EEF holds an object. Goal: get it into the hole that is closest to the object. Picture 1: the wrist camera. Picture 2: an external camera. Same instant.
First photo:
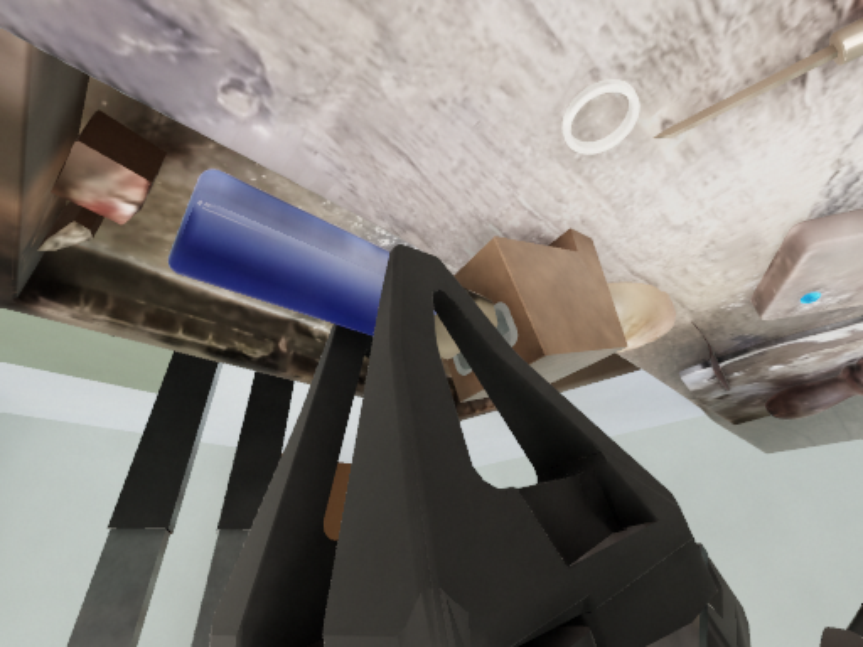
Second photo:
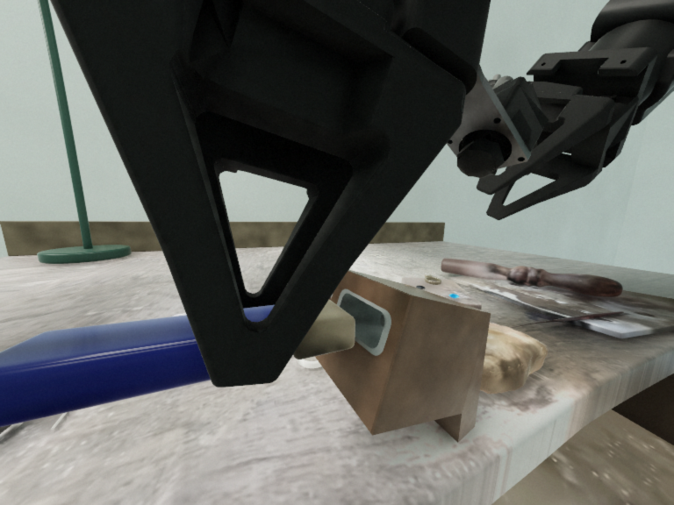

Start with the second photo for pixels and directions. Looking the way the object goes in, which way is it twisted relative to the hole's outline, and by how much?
Counterclockwise, 4°

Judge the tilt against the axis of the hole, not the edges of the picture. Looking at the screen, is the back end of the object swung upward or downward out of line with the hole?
downward

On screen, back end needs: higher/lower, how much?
Higher, 13°

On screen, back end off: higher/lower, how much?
Lower, 13°

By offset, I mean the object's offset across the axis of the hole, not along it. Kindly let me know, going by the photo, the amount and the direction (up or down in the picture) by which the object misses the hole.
Down, 1.7 mm

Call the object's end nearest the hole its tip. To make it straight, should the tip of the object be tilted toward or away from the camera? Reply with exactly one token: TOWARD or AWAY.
AWAY

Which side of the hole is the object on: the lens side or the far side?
the far side

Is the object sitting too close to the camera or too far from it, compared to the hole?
Too far

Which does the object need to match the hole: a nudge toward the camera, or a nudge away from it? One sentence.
It needs a nudge toward the camera.
